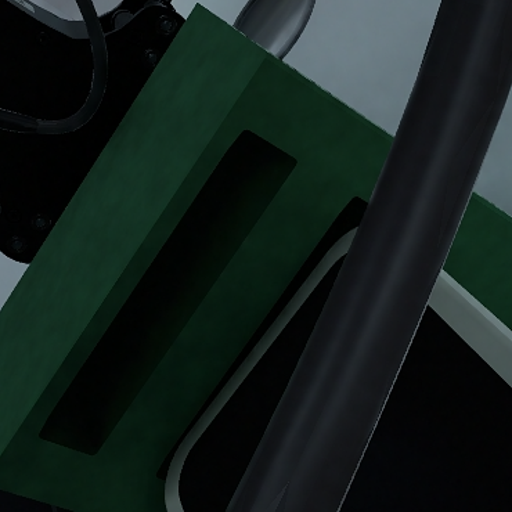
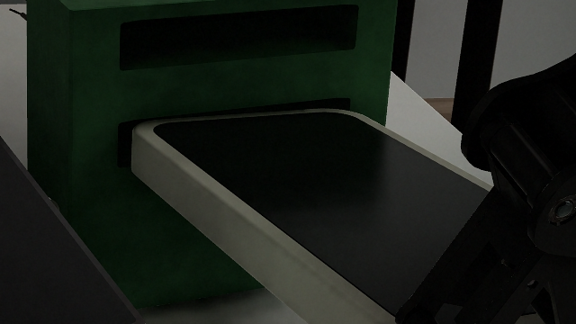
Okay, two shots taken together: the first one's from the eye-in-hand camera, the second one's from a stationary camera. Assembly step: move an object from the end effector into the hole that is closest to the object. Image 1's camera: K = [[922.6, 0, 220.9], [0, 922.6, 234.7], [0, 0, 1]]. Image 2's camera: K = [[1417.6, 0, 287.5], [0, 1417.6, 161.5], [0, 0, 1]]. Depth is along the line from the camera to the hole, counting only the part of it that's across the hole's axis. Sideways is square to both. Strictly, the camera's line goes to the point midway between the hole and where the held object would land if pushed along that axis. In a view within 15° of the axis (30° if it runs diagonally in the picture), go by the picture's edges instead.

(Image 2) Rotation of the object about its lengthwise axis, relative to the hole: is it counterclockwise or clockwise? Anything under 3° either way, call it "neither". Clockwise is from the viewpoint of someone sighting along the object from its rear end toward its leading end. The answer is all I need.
neither
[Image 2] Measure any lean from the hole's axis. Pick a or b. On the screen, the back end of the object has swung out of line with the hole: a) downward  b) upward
b
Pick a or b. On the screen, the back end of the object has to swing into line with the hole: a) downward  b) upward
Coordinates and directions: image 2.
a
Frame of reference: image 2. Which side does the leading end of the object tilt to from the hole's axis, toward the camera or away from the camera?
away
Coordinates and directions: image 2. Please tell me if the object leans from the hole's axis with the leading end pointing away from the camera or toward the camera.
away
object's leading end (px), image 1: [275, 356]
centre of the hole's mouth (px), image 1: [274, 352]
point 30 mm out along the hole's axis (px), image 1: [333, 435]
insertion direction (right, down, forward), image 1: [-0.33, -0.43, 0.84]
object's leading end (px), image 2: [237, 133]
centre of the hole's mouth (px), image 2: [237, 131]
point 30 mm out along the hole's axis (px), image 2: [280, 168]
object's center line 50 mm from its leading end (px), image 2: [312, 184]
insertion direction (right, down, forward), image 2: [-0.44, -0.38, 0.82]
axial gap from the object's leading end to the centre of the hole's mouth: 1.0 mm
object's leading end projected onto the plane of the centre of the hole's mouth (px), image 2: [236, 132]
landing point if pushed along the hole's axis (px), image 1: [274, 354]
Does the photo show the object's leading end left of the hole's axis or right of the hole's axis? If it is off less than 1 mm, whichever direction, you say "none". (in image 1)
none
